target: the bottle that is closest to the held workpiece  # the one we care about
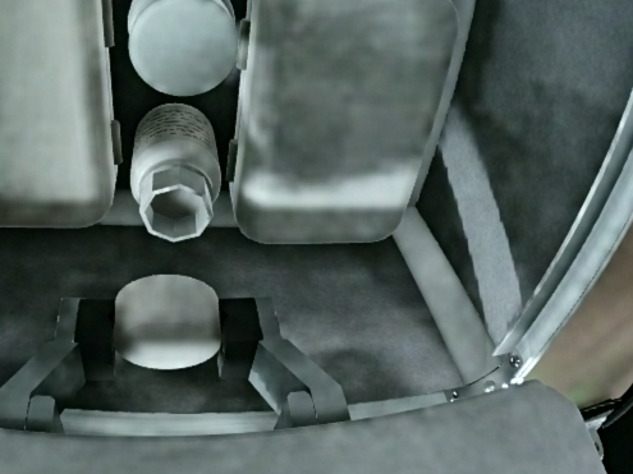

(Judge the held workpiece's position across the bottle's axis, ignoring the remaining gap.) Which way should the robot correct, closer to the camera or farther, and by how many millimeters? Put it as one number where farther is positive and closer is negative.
-7.1 mm

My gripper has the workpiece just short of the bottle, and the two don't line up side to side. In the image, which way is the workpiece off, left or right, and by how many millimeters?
Left, 3.2 mm

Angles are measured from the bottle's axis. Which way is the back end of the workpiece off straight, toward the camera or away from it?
Away from the camera, by 8°.

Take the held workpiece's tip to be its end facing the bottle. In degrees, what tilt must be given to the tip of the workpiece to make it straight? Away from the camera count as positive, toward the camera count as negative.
+8°
